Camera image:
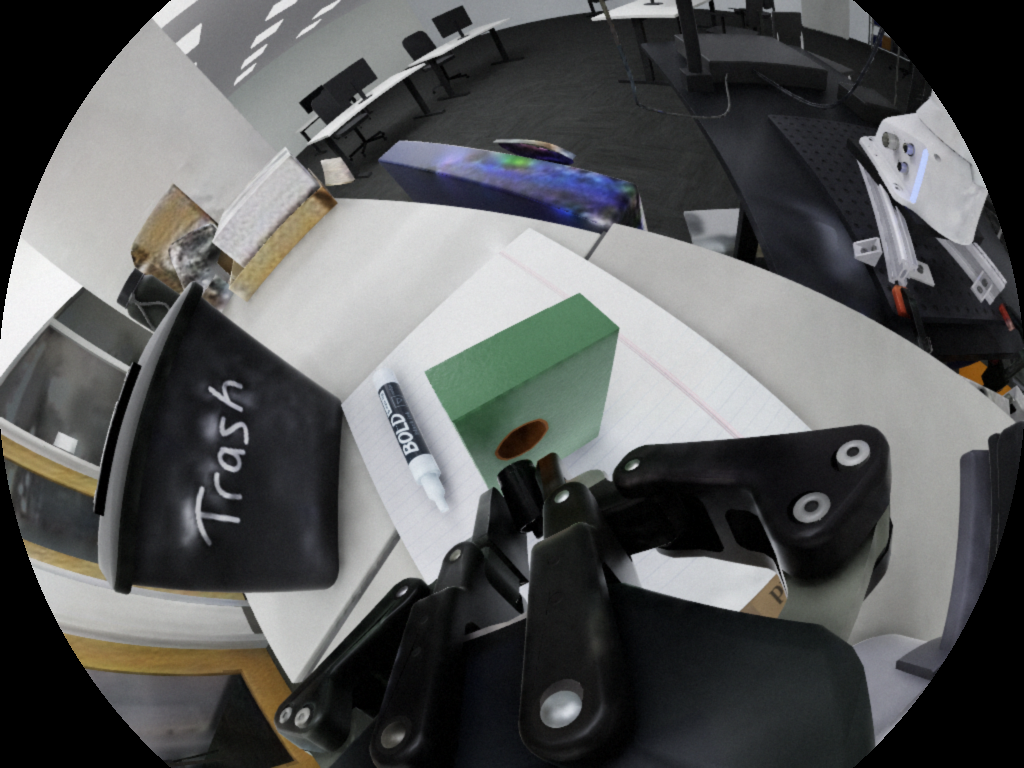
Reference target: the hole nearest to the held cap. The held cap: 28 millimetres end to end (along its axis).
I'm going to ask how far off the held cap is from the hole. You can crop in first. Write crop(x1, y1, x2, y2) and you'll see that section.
crop(390, 370, 560, 540)
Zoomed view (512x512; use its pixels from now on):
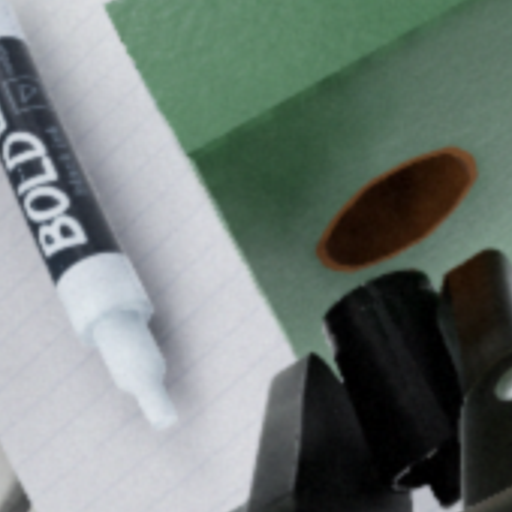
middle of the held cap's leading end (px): (374, 301)
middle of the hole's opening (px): (399, 212)
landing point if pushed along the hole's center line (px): (340, 249)

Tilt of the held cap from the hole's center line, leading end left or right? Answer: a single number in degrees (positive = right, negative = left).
5

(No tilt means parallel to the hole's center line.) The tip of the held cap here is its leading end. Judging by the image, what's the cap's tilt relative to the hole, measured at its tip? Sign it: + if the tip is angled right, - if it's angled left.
5°
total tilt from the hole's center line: 5°
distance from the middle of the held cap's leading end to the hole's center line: 9 mm
